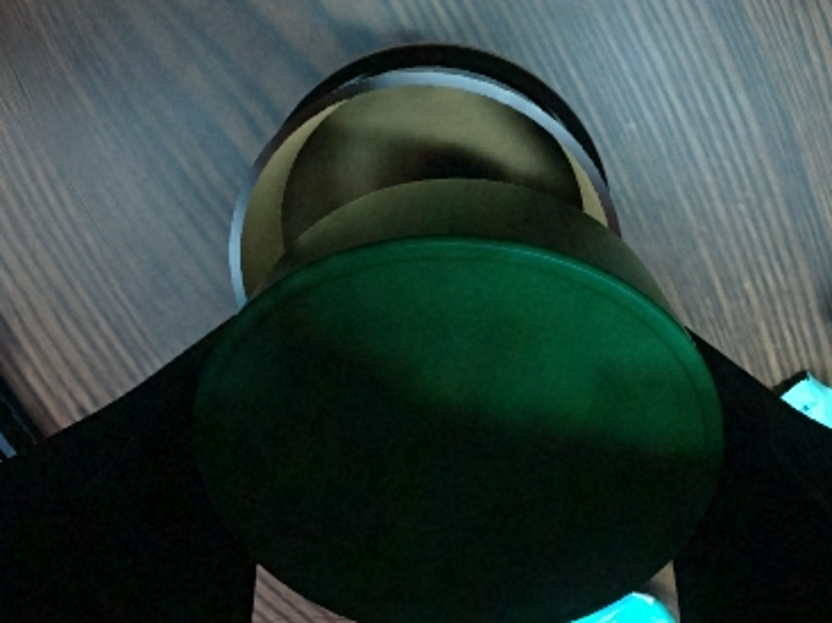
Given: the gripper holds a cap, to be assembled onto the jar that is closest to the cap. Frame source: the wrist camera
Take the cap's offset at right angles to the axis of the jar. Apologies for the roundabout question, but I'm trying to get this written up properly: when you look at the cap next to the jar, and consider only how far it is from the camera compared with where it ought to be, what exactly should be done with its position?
Move it closer to the camera

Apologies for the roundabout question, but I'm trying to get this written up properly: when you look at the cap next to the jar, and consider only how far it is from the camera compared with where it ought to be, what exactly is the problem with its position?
It's too far from the camera

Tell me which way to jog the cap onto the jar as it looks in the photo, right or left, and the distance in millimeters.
Left, 7.0 millimeters

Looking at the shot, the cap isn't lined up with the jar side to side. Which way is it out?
Right

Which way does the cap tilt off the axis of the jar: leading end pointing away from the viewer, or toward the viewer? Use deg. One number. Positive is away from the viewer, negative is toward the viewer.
-1
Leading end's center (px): (460, 394)
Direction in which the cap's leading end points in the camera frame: [-0.01, -0.23, 0.97]
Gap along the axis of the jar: 2.5 mm
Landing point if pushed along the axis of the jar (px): (460, 386)
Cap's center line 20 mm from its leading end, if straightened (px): (459, 478)
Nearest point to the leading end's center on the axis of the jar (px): (421, 285)
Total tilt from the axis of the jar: 1°
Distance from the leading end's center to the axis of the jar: 19.1 mm
